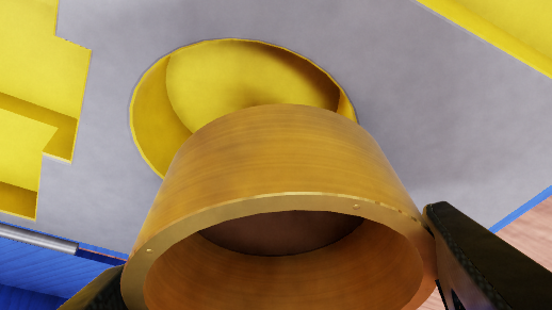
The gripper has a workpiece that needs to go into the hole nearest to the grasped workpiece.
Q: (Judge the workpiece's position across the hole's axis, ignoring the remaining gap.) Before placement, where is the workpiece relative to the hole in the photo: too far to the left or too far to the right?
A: It's too far to the right.
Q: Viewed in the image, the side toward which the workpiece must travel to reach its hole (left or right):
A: Left
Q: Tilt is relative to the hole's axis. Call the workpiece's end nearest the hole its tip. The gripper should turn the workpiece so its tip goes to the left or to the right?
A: So the tip goes to the right.
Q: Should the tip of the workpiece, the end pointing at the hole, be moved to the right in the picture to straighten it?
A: Yes
